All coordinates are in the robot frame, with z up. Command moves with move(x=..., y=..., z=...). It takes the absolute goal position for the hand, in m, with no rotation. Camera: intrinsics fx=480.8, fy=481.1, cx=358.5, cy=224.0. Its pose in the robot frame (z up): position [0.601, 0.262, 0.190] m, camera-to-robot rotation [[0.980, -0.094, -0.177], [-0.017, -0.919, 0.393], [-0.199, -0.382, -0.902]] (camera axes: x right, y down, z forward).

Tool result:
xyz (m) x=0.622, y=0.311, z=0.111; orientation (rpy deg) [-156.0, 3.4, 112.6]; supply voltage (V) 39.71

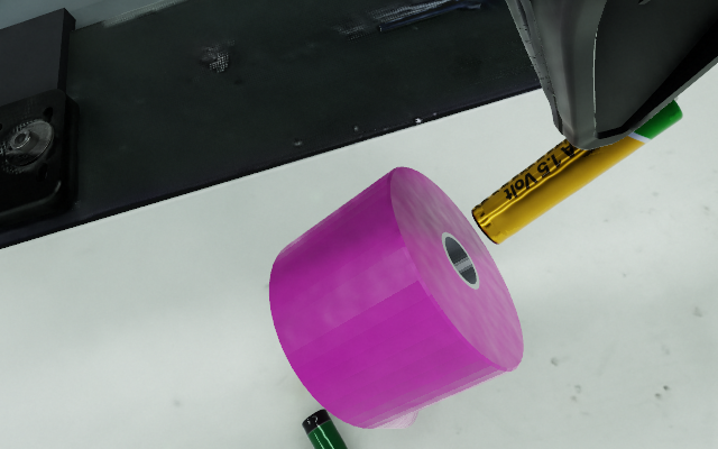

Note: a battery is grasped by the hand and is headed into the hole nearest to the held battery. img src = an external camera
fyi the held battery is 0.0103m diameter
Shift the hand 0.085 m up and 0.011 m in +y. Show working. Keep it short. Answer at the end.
Now at x=0.622, y=0.311, z=0.111
Move by x=0.000, y=0.011, z=0.085
x: 0.622 + 0.000 = 0.622
y: 0.311 + 0.011 = 0.322
z: 0.111 + 0.085 = 0.196
Answer: move(x=0.622, y=0.322, z=0.196)
